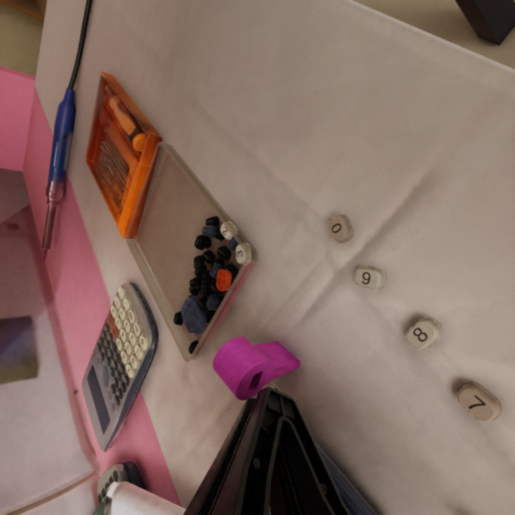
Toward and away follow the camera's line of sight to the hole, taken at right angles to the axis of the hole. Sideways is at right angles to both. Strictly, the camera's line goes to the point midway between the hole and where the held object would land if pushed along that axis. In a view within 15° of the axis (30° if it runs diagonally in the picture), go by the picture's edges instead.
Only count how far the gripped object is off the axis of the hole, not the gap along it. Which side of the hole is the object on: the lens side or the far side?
the lens side
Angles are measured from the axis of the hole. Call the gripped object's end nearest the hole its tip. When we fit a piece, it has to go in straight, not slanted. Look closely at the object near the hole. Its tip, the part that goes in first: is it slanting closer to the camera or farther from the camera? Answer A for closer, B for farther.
A
